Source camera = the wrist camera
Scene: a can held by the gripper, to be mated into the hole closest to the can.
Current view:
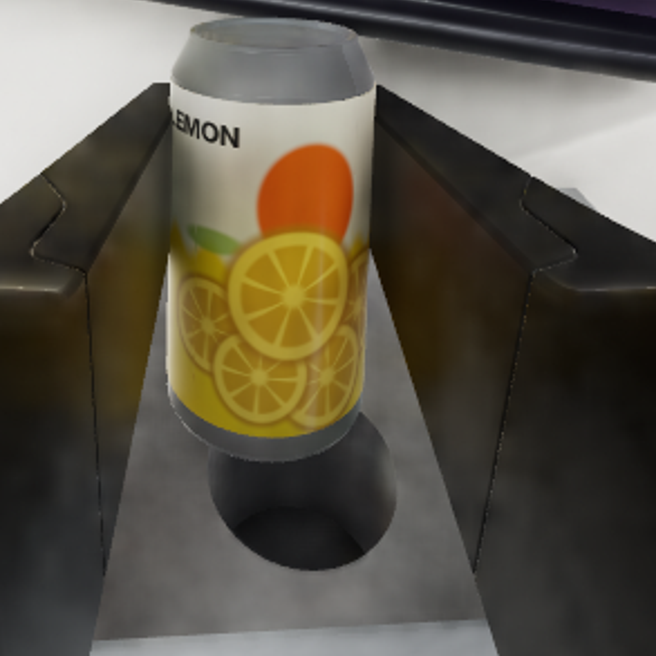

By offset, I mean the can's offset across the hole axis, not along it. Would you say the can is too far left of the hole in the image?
Yes

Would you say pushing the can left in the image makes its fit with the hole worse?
Yes

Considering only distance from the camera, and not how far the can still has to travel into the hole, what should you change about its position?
Move it farther from the camera

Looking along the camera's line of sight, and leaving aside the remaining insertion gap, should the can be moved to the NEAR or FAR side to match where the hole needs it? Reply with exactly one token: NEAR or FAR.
FAR

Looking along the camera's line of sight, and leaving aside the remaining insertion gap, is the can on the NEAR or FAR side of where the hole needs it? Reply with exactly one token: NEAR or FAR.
NEAR

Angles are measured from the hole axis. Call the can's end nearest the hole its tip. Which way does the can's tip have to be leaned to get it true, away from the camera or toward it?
Away
